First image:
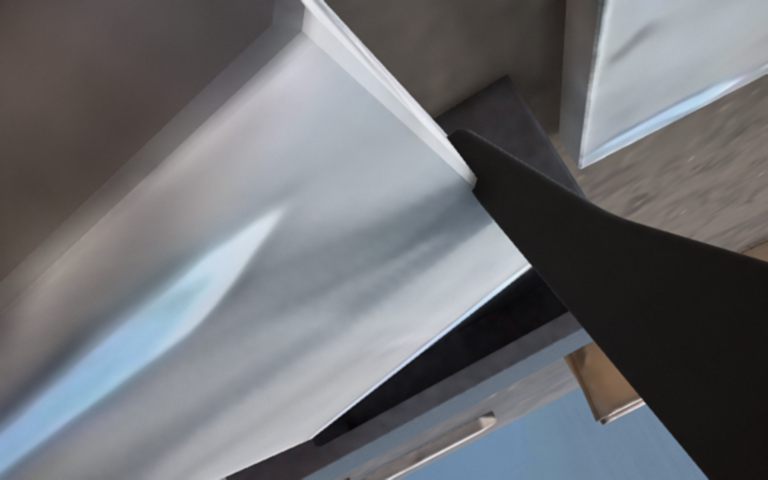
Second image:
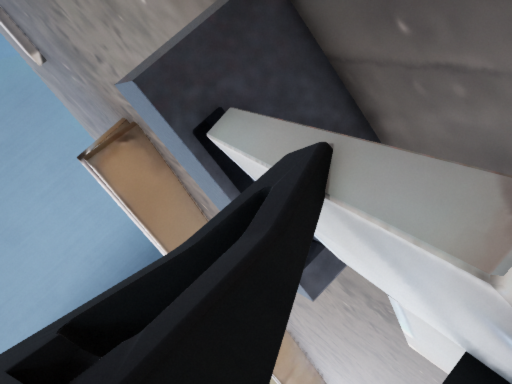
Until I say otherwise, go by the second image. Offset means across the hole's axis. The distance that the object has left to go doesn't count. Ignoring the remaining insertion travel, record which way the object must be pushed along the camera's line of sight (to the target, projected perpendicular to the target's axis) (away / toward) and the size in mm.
Toward, 4 mm
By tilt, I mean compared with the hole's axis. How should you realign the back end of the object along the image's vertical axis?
Tilt it up
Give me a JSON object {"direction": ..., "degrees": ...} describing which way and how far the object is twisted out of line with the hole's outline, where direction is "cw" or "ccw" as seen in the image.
{"direction": "ccw", "degrees": 8}
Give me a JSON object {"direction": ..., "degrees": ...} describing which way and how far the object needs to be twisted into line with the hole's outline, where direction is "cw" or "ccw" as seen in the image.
{"direction": "cw", "degrees": 8}
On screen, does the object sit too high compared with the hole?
Yes
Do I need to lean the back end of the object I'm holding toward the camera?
No.
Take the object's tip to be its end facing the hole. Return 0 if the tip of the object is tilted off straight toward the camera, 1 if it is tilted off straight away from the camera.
1
